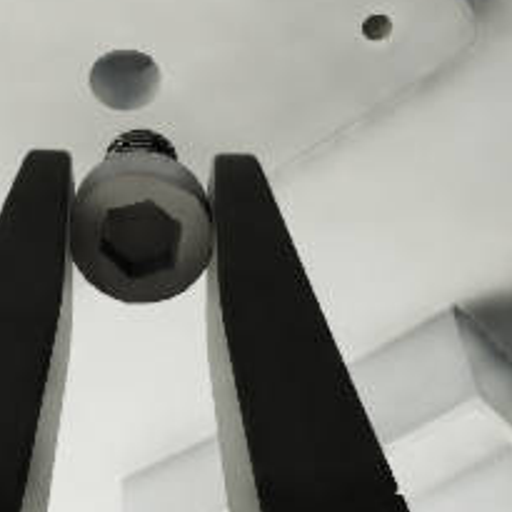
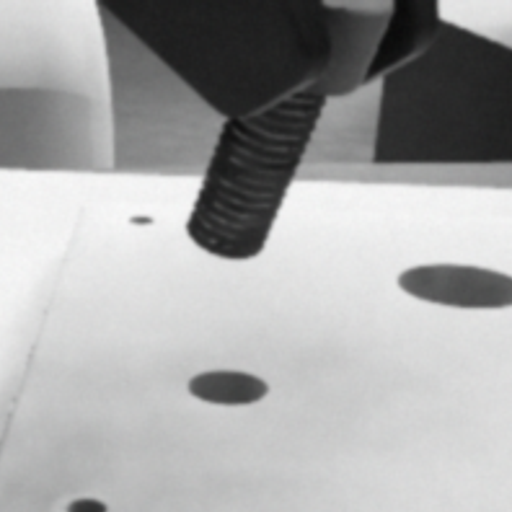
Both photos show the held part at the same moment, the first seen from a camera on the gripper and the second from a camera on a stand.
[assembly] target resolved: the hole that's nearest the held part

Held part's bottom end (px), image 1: [140, 163]
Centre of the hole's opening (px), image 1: [126, 80]
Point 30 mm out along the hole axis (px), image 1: [119, 230]
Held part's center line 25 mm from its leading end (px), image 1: [141, 229]
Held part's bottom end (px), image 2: [223, 238]
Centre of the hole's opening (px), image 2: [227, 386]
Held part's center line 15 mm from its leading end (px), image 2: [275, 109]
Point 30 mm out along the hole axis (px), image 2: [247, 111]
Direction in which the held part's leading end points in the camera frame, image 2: [-0.27, 0.67, 0.69]
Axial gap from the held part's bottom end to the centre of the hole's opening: 17 mm
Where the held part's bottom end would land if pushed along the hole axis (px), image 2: [213, 391]
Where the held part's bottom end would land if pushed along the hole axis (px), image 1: [142, 83]
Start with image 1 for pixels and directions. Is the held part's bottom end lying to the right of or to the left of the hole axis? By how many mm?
Right, 2 mm
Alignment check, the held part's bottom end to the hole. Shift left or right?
Left
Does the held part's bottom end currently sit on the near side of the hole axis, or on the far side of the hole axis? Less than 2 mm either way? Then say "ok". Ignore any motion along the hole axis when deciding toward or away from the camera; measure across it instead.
ok
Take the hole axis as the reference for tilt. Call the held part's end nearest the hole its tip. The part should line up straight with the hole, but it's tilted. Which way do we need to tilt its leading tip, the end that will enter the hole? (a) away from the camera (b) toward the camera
b
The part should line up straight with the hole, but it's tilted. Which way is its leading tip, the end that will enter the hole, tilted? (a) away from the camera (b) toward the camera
a
